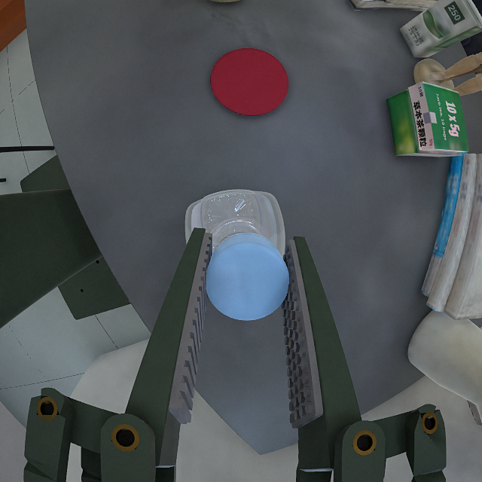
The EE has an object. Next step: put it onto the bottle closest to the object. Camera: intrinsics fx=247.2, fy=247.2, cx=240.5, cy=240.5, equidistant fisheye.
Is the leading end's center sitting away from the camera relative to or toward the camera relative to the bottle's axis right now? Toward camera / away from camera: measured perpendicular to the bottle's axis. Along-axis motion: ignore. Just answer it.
away

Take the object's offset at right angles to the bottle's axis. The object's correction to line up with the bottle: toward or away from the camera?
Toward

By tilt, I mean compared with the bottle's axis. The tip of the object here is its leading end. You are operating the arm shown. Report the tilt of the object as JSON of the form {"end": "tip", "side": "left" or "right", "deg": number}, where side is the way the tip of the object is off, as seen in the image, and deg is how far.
{"end": "tip", "side": "right", "deg": 3}

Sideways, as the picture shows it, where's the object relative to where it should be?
Too far right

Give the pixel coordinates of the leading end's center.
x=246, y=268

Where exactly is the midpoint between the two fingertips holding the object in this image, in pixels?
x=247, y=258

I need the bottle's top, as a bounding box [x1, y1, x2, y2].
[205, 216, 271, 281]

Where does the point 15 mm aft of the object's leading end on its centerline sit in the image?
x=247, y=281

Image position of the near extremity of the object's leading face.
x=237, y=233

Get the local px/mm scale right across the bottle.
2.0

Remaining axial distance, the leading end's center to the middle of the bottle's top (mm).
19.5 mm

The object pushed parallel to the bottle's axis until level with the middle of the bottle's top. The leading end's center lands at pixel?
x=242, y=256

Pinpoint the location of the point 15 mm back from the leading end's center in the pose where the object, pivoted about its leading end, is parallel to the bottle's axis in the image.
x=249, y=281
